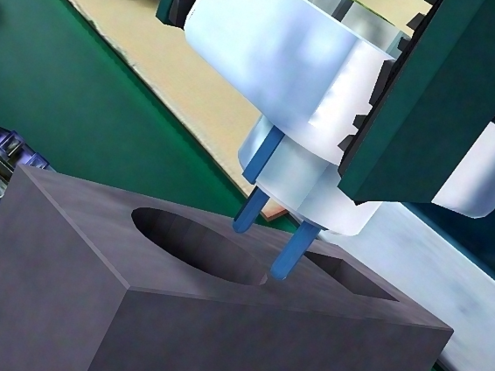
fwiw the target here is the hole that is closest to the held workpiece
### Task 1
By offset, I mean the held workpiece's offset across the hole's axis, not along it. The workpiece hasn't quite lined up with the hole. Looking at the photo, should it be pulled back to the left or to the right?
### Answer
It should be pulled back to the left.

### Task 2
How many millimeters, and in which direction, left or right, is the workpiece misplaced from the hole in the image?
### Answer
13.7 mm, right

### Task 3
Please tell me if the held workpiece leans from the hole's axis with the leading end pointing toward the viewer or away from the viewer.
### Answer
away

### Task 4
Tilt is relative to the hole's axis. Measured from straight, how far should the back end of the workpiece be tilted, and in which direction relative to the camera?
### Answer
6°, away from the camera

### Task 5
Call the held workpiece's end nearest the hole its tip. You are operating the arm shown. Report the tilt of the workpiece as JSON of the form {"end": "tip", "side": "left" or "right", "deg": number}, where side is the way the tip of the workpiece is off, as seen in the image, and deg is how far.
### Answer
{"end": "tip", "side": "left", "deg": 6}

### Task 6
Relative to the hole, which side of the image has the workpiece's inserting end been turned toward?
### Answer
Left

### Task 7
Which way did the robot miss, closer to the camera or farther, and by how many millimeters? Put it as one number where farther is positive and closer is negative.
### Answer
-4.1 mm
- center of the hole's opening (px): x=200, y=244
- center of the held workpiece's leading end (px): x=255, y=253
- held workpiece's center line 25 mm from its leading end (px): x=309, y=174
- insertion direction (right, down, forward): [-0.45, 0.87, 0.20]
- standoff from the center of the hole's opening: 5.9 mm
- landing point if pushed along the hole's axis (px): x=244, y=272
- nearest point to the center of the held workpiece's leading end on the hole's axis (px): x=210, y=225
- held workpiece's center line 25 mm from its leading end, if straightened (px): x=300, y=167
